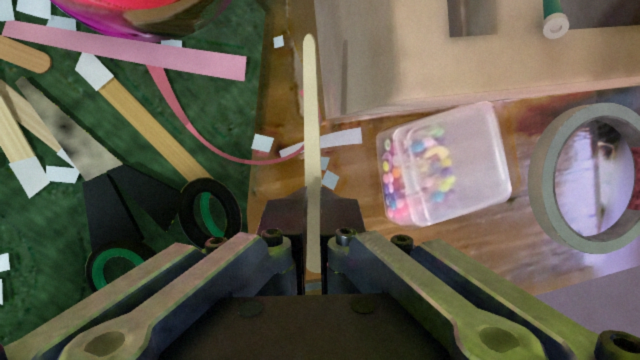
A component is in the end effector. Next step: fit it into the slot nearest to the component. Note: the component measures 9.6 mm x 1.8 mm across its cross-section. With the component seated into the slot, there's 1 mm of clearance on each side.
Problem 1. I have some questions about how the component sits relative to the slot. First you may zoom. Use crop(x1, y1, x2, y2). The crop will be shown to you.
crop(240, 210, 350, 320)
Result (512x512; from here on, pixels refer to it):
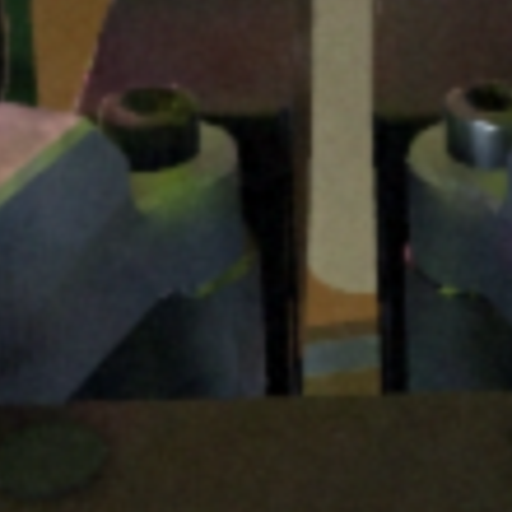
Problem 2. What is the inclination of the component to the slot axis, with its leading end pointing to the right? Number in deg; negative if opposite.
1
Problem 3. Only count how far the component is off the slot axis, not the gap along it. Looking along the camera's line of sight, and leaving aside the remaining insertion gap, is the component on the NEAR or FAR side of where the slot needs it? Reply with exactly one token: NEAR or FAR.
FAR
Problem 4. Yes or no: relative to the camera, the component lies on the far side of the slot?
Yes
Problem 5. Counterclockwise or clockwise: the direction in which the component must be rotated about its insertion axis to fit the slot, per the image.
counterclockwise
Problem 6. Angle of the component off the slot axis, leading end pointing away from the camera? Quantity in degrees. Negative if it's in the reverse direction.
-3
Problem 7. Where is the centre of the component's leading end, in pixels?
(353, 288)
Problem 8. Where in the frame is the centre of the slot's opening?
(355, 353)
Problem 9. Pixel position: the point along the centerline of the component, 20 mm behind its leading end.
(349, 144)
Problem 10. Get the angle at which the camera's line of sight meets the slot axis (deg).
39
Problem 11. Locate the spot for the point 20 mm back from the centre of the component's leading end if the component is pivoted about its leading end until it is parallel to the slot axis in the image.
(353, 151)
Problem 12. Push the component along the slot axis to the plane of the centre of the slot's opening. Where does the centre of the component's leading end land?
(354, 335)
